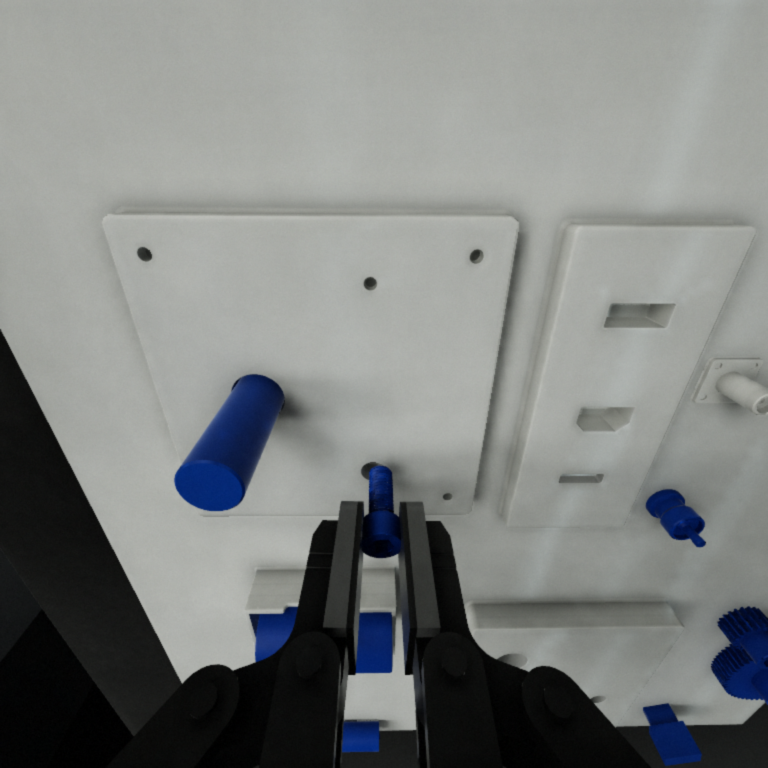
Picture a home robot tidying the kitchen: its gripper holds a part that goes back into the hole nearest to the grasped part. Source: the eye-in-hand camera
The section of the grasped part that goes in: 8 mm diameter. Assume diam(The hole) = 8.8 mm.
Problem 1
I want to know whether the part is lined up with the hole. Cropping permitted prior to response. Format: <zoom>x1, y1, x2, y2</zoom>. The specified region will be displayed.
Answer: <zoom>290, 380, 460, 550</zoom>
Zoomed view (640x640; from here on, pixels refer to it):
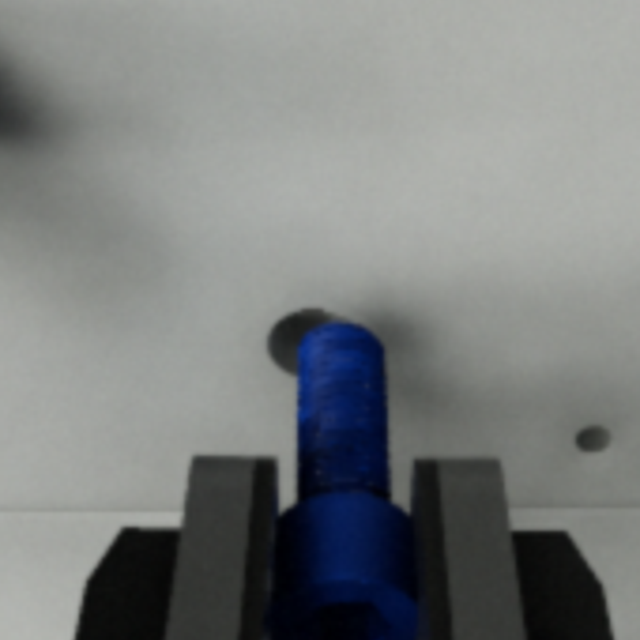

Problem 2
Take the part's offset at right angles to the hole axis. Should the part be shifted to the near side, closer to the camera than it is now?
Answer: No

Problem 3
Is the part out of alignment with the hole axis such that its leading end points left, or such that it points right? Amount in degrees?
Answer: 0 degrees

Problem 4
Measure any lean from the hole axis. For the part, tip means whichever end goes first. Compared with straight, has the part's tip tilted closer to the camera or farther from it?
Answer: Closer to the camera.

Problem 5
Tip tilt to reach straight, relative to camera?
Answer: 6° away from the camera.
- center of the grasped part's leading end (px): (341, 350)
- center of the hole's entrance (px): (313, 345)
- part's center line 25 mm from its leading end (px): (344, 591)
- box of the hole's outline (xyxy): [269, 310, 358, 379]
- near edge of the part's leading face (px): (342, 319)
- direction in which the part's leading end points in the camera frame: [-0.02, -0.57, 0.82]
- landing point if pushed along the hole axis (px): (341, 309)
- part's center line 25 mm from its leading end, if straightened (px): (344, 569)
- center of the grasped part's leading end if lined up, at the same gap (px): (313, 386)
